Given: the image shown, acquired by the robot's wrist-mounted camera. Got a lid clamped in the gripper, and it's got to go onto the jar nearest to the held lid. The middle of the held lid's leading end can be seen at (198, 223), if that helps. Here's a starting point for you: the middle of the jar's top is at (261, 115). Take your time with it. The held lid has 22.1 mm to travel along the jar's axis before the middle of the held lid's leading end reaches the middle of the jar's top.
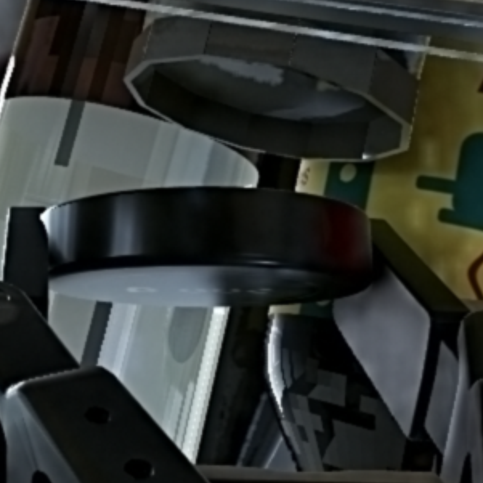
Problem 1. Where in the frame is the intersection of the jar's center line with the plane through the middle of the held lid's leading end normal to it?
(233, 229)
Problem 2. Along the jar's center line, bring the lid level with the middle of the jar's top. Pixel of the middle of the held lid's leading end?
(226, 111)
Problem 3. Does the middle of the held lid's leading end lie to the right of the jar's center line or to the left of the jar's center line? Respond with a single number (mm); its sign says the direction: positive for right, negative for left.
-6.3
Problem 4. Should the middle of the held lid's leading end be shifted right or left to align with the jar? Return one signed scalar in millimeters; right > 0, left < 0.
6.3
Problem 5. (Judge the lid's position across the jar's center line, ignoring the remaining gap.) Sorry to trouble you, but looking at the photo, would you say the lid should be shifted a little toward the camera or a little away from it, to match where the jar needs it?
toward
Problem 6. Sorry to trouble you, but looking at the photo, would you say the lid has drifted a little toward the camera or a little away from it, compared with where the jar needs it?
away
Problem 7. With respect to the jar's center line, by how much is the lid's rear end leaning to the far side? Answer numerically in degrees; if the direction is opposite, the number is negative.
-1
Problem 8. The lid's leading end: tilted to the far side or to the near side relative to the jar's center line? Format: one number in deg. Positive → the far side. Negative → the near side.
1
